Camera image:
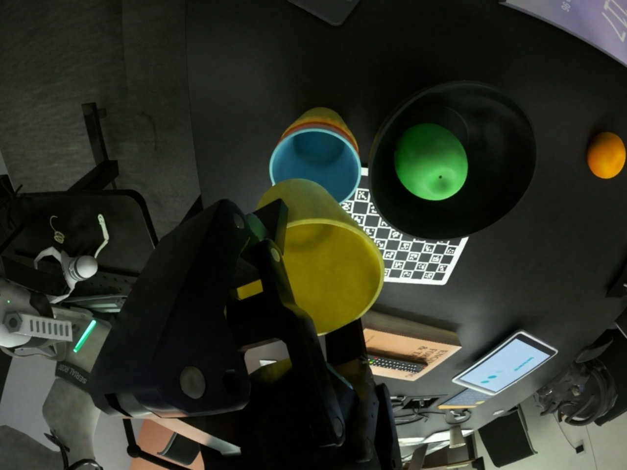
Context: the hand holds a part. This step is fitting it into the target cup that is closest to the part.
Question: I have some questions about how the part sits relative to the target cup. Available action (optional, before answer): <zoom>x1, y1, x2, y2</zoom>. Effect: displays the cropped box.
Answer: <zoom>190, 100, 470, 380</zoom>
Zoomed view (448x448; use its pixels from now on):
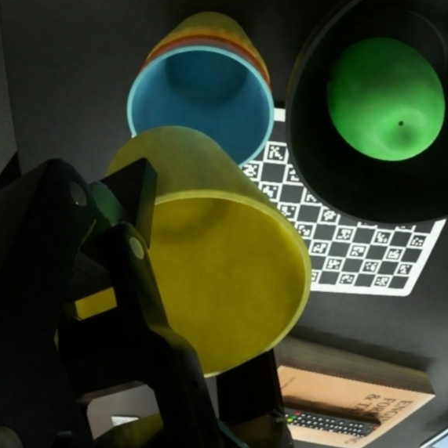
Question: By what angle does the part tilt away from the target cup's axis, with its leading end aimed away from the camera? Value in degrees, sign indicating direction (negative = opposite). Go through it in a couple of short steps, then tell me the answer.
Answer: Leading end at [169, 184]
50 mm back along its center line: [181, 246]
If it were straight, that would be at [154, 260]
The difference has a component of 15.4 px nearer to the camera
At about 1.97 px/mm, that's 15.4 / 1.97 = 7.8 mm
Its rear end leans asin(7.8 / 50) = 9° that way, so its leading end points further from the camera
Answer: 9
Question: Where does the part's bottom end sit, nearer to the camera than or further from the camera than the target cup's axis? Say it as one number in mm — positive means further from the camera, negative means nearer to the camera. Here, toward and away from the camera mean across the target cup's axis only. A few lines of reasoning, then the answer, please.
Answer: Leading end at [169, 184], target cup at [200, 116]
Gap along the axis ≈ 47.6 mm
Pushed straight in, it lands at [179, 134]
Its miss has a component of 21.8 px further from the camera
Scale that way ≈ 1.66 px/mm
Offset = 21.8 / 1.66 = 13.1 mm
Answer: 13.1
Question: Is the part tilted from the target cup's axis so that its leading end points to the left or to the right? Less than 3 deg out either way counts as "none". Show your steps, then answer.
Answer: Leading end at [169, 184]
50 mm back along its center line: [181, 246]
If it were straight, that would be at [154, 260]
The difference has a component of 24.3 px to the right
At about 2.72 px/mm, that's 24.3 / 2.72 = 8.9 mm
Its rear end leans asin(8.9 / 50) = 10° that way, so its leading end points to the left
Answer: left
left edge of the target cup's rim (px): [131, 105]
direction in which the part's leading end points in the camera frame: [-0.14, -0.51, 0.85]
